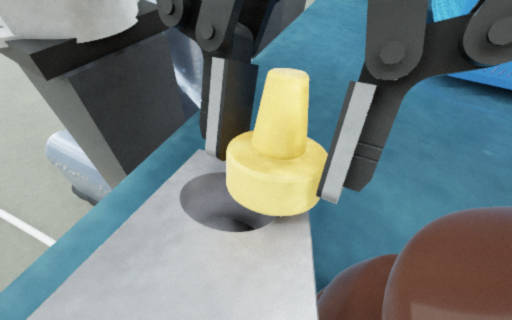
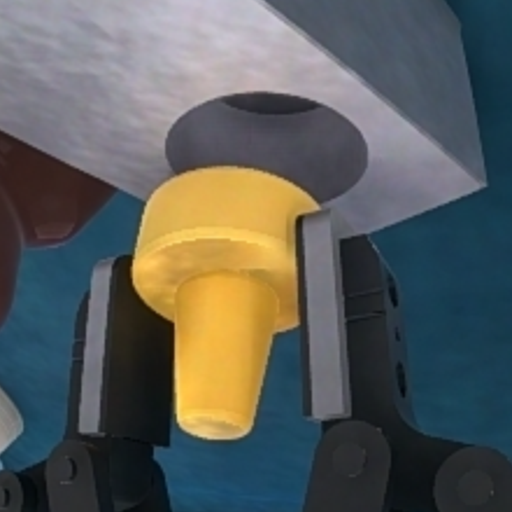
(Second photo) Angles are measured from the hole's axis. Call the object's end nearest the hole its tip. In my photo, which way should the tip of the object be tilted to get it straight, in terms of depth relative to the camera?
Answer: Toward the camera

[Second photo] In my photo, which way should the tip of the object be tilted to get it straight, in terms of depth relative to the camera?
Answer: Toward the camera

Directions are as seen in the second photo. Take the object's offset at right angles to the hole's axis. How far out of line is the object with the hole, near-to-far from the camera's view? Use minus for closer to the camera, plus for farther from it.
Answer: +16 mm

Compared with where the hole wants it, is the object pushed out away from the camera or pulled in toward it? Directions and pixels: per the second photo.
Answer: Pushed out

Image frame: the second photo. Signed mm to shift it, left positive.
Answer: -5 mm

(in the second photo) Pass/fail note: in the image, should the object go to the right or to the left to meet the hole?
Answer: To the right

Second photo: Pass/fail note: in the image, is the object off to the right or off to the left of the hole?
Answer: Off to the left
